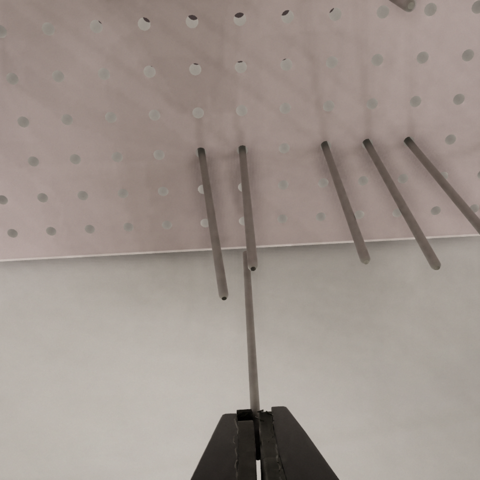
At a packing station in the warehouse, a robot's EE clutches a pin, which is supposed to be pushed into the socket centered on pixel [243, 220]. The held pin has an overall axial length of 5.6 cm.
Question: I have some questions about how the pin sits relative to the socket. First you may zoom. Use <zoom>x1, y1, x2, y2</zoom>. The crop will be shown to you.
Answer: <zoom>170, 160, 340, 330</zoom>
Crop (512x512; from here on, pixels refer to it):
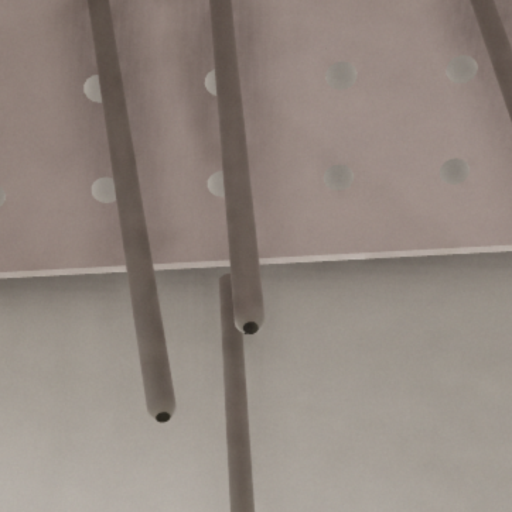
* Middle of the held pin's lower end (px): (228, 277)
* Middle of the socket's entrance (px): (222, 183)
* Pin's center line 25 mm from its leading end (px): (241, 496)
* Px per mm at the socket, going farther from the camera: 10.0
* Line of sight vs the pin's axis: 38°
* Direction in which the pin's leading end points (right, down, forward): [-0.03, -0.59, 0.81]
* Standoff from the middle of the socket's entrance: 8.7 mm
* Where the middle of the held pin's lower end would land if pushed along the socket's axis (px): (224, 220)
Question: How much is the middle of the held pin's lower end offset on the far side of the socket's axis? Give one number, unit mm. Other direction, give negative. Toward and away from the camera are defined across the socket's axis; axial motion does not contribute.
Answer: 3.7
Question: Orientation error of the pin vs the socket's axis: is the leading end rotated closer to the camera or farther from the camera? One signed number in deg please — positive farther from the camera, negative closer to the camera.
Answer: -3
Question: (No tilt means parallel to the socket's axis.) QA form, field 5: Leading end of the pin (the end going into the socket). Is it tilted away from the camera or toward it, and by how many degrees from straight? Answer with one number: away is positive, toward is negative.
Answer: -3°
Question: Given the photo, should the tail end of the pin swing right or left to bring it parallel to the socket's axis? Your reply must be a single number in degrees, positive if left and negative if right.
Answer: -1
